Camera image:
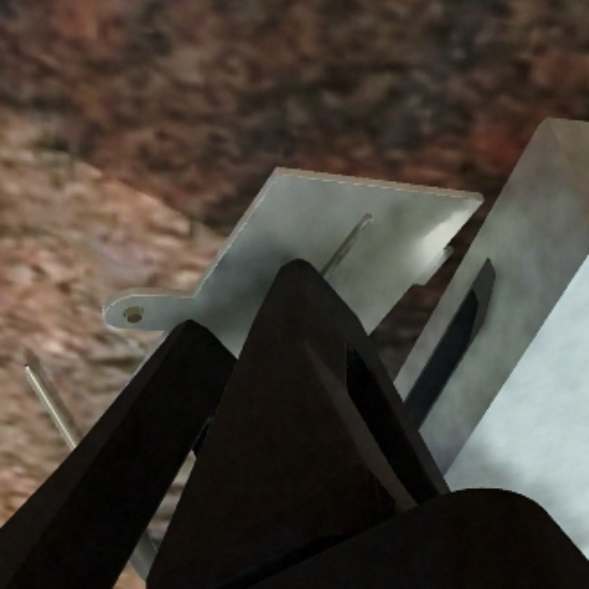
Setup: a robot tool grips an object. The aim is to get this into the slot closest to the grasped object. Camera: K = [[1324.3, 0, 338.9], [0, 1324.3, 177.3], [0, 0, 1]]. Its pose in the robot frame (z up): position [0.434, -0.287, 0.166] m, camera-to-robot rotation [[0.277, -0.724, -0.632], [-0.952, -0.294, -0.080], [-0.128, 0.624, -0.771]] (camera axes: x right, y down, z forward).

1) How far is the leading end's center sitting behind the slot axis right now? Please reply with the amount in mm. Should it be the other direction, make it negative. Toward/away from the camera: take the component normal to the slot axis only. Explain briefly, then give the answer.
Leading end at (387, 325), slot at (399, 436)
Gap along the axis ≈ 3.3 mm
Pushed straight in, it lands at (407, 325)
Its miss has a component of 7.0 px toward the viewer
Scale that way ≈ 2.96 px/mm
Offset = 7.0 / 2.96 = 2.4 mm
Answer: -2.4

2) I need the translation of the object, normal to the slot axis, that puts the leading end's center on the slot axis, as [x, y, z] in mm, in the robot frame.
[-11.8, -3.5, 10.3]

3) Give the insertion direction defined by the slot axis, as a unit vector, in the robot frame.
[-0.04, -0.93, -0.36]

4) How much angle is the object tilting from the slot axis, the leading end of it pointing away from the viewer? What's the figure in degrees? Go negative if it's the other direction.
10

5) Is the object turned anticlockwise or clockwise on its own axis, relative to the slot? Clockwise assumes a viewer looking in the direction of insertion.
clockwise

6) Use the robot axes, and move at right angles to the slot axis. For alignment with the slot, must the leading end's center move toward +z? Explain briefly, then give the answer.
Move toward the bottom of the picture ≈ 15.9 mm, along [-0.63, -0.26, 0.74]
Move away from the viewer ≈ 2.4 mm, along [-0.78, 0.26, -0.57]
z: 15.9 × 0.74 + 2.4 × -0.57 = 10.4 mm
Answer: yes

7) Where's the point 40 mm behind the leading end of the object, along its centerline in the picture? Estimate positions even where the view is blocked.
(133, 309)

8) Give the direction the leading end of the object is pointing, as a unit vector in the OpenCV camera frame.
[0.84, 0.11, 0.54]

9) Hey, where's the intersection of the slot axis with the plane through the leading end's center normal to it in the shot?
(378, 436)

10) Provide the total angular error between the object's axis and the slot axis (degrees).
10 degrees
